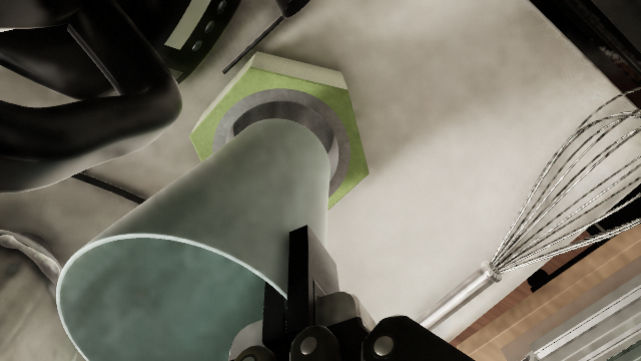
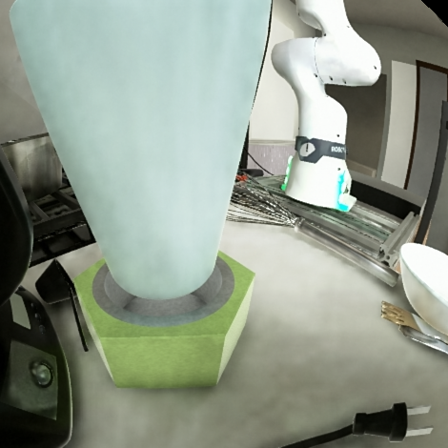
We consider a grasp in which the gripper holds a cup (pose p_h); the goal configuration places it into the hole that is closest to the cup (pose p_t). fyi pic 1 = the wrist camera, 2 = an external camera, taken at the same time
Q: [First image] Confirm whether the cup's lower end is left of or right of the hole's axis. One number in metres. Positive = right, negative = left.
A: +0.0002
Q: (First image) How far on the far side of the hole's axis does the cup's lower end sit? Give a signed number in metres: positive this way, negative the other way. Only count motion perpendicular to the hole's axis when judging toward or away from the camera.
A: +0.0003
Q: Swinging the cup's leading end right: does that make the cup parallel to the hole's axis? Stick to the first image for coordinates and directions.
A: No
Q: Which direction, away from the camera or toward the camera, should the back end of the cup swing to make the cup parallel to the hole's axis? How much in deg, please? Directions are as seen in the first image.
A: Toward, 3 degrees
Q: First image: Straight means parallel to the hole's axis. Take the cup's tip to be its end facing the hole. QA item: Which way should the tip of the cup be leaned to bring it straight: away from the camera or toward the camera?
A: The tip should be leaned 3° away from the camera.
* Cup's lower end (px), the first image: [282, 162]
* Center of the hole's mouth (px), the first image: [282, 155]
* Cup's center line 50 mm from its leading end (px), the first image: [257, 210]
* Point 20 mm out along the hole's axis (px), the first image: [281, 170]
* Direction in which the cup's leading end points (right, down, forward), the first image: [0.16, -0.49, 0.85]
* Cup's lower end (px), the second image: [162, 261]
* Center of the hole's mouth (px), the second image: [162, 275]
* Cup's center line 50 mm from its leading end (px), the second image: [154, 179]
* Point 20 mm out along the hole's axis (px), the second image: [161, 244]
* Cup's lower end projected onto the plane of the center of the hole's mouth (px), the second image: [163, 275]
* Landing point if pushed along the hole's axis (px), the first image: [282, 156]
